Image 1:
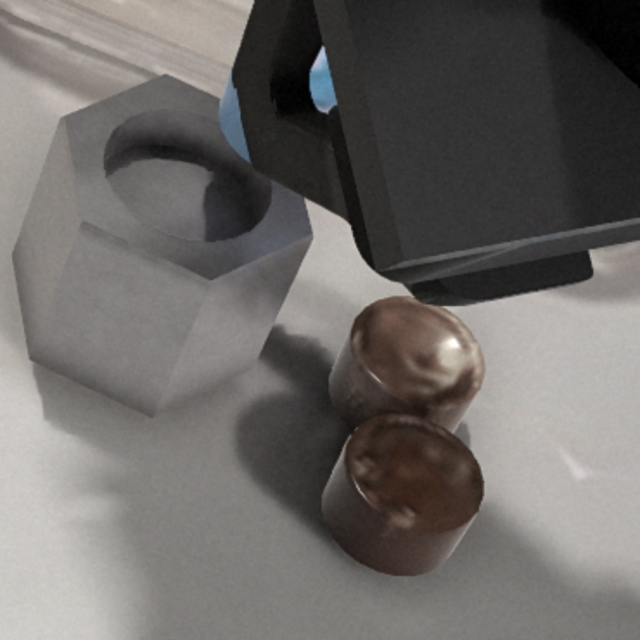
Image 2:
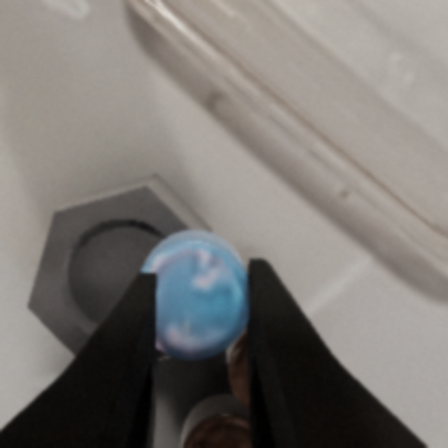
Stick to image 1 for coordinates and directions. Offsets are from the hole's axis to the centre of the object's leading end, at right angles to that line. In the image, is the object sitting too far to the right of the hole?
Yes

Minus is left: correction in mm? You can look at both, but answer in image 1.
-9.7 mm

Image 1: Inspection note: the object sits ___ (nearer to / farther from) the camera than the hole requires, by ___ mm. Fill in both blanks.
Farther from, 9.8 mm

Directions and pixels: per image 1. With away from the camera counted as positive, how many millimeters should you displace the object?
-9.8 mm
